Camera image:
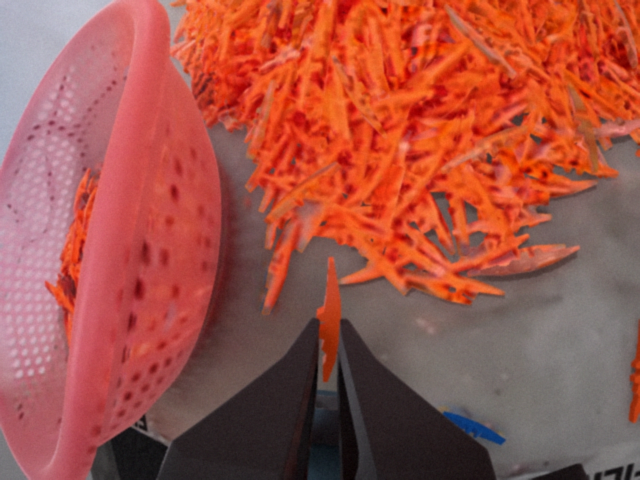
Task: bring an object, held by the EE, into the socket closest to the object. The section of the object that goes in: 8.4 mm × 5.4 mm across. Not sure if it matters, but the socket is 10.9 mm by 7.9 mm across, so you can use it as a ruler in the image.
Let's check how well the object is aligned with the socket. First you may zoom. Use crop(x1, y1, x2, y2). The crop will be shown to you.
crop(240, 310, 390, 460)
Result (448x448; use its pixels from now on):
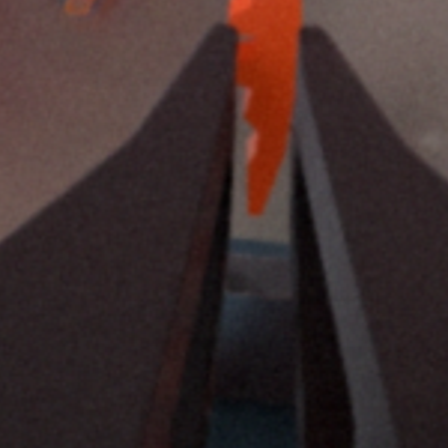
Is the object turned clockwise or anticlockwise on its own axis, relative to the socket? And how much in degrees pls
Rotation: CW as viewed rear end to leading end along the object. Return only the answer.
anticlockwise, 1°
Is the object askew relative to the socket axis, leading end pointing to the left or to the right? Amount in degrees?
right, 4°
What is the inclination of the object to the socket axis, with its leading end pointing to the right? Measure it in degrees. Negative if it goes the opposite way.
+4
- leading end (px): (255, 203)
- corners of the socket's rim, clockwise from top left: (228, 254), (305, 262), (306, 299), (225, 291)
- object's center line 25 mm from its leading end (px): (267, 35)
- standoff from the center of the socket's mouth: 0.0126 m
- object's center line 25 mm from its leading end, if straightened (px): (283, 37)
